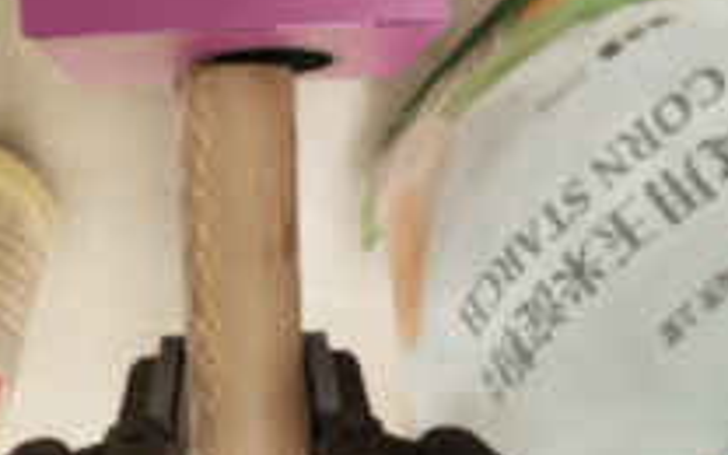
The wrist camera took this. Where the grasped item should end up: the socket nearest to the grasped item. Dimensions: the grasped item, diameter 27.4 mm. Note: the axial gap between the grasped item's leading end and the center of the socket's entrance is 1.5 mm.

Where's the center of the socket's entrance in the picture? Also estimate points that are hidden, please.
(269,63)

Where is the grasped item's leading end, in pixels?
(234,70)

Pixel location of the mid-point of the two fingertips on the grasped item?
(245,379)

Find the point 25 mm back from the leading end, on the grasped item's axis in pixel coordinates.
(238,183)

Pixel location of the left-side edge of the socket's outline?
(204,66)

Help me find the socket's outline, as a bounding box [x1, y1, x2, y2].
[204, 48, 334, 76]

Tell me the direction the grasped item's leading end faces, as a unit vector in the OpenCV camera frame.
[-0.03, -0.99, -0.14]

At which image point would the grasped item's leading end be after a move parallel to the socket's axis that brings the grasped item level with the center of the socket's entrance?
(233,64)

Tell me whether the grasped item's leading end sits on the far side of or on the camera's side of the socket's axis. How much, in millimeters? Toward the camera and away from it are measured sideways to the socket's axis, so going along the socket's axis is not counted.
Unclear from this view: somewhere between 8 mm to the camera's side and 7 mm to the far side. A closer look or another angle would help.

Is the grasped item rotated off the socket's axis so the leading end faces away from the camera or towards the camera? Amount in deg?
4 degrees towards
